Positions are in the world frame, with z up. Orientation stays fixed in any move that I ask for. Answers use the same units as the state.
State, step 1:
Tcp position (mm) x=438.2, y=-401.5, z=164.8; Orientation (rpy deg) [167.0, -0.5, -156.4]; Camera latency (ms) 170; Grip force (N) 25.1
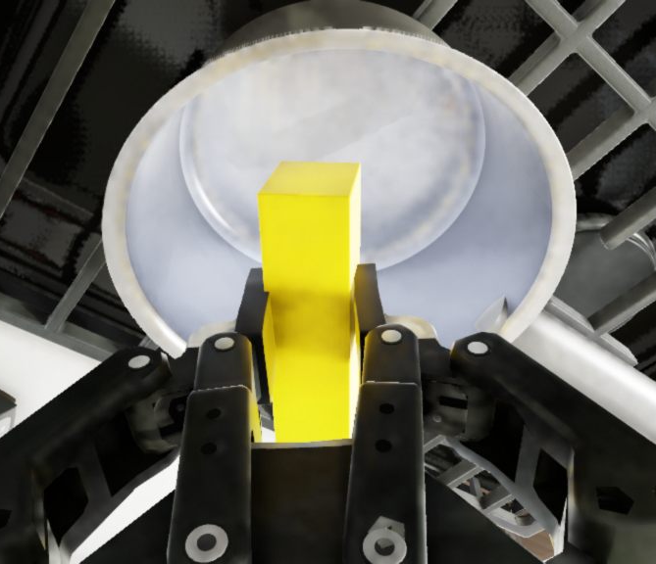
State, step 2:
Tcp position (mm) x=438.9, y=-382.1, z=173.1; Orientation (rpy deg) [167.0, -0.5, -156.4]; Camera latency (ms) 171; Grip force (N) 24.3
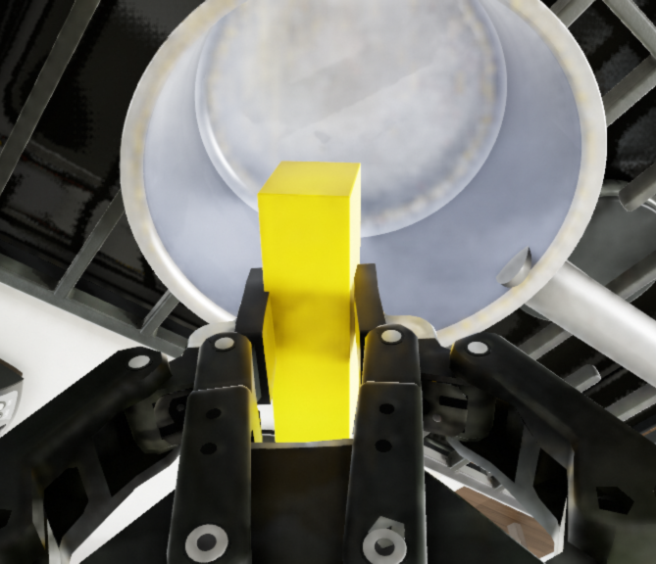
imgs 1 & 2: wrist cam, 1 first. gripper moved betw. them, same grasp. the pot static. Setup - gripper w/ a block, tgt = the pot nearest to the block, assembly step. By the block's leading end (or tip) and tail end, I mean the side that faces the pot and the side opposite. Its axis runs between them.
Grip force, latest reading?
24.3 N

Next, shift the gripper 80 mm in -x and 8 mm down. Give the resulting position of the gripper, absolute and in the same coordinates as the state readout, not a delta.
x=358.9, y=-382.1, z=165.1

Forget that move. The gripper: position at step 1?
x=438.2, y=-401.5, z=164.8

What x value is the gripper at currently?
438.9 mm
